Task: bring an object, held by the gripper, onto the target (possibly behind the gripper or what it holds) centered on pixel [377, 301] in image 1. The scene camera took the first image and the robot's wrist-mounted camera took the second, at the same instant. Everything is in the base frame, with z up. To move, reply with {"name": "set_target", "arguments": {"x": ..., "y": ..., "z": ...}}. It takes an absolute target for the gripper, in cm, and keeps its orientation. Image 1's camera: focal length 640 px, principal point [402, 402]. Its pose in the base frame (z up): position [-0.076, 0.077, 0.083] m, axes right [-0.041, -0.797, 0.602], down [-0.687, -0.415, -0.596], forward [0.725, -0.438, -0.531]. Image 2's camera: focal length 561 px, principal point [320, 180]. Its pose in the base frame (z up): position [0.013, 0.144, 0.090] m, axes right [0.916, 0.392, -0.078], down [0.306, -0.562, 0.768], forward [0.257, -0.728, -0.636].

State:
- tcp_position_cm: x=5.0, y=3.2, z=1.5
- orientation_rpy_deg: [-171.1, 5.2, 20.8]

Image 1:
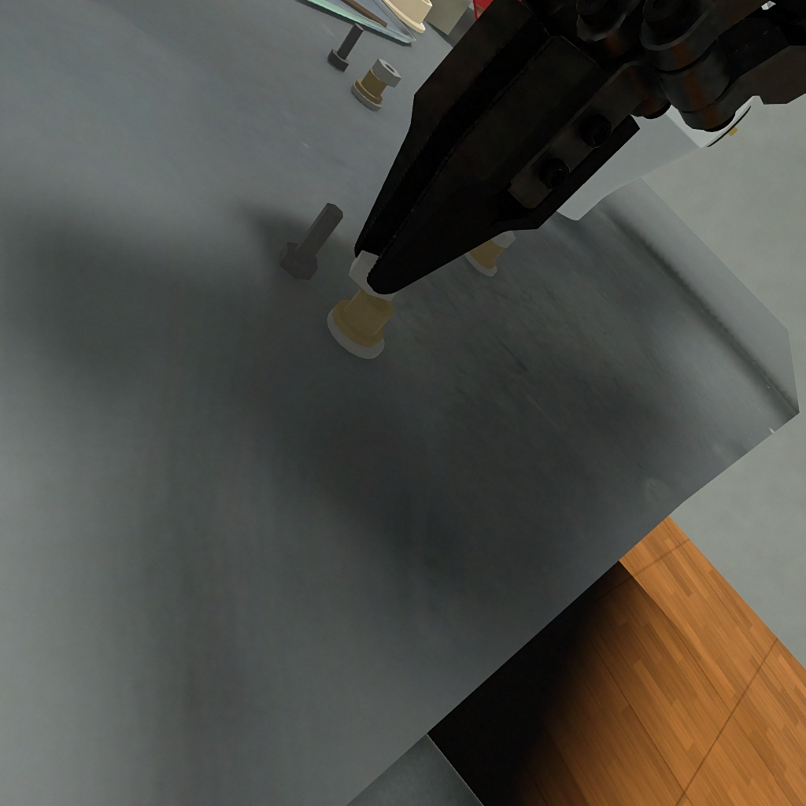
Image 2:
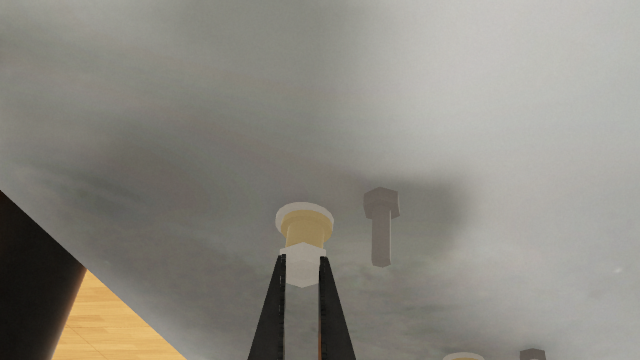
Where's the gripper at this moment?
x=5.0, y=3.2, z=1.5
